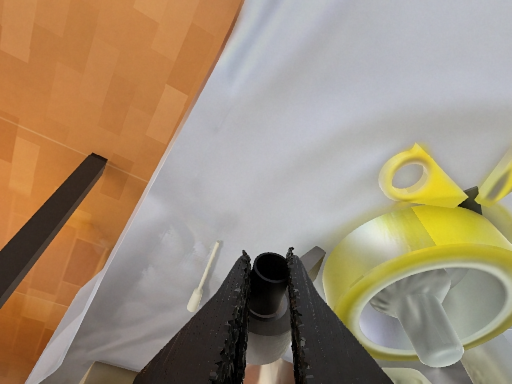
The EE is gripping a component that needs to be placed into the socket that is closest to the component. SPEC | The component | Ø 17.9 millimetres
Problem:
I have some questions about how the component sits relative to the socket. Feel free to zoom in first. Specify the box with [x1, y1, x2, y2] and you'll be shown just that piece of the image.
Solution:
[210, 230, 320, 340]
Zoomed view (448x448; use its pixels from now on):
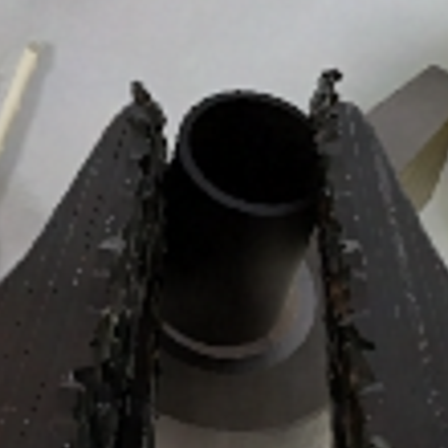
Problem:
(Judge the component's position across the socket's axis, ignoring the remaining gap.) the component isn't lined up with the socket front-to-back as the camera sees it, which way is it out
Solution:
forward, toward the camera
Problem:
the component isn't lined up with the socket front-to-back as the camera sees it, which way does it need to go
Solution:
back, away from the camera
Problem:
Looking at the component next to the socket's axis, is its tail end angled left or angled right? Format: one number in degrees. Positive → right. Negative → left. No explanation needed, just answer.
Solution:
2
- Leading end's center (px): (214, 287)
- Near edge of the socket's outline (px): (203, 354)
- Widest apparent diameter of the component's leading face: 148 px
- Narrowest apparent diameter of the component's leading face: 121 px
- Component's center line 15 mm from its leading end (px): (238, 207)
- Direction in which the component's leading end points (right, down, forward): [-0.18, 0.81, 0.56]
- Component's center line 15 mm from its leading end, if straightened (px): (234, 207)
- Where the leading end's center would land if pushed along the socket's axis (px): (211, 295)
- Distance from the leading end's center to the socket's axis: 2 mm
